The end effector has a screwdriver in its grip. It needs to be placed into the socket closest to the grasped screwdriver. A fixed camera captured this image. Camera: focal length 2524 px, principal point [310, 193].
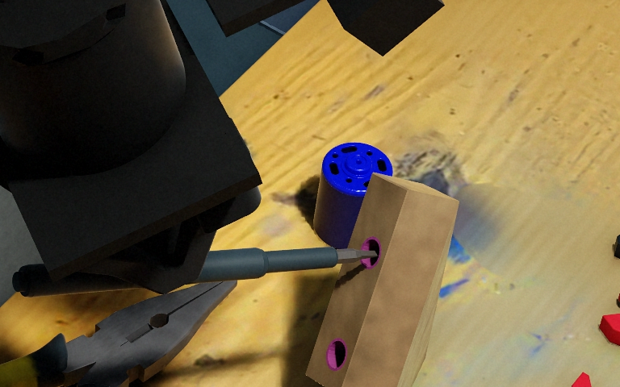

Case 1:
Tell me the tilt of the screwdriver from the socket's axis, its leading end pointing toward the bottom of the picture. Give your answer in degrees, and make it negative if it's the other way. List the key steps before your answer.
Leading end at [376, 253]
50 mm back along its center line: [250, 263]
If it were straight, that would be at [260, 229]
The difference has a component of 35.6 px toward the bottom of the picture
At about 3.04 px/mm, that's 35.6 / 3.04 = 11.7 mm
Its tail end leans asin(11.7 / 50) = 14° that way, so its leading end points toward the top of the picture
Answer: -14
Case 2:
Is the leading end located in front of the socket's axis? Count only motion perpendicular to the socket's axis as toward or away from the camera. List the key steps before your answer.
Leading end at [376, 253], socket at [370, 253]
Gap along the axis ≈ 2.1 mm
Pushed straight in, it lands at [380, 254]
Its miss has a component of 10.4 px toward the viewer
Scale that way ≈ 1.85 px/mm
Offset = 10.4 / 1.85 = 5.6 mm
Answer: Yes
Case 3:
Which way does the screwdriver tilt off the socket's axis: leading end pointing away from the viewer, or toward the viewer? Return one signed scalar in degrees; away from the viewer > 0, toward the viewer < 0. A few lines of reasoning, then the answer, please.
If it were straight, the screwdriver would be seen about 51° from end-on
It's seen about 56° from end-on
Its tail end leans 56 - 51 = 5° away from the viewer, so its leading end points toward the viewer
Answer: -5
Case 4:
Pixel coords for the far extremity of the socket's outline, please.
[361, 251]
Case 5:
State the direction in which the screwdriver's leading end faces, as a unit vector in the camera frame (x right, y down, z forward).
[0.84, -0.05, 0.54]
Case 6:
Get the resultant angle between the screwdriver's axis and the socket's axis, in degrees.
14
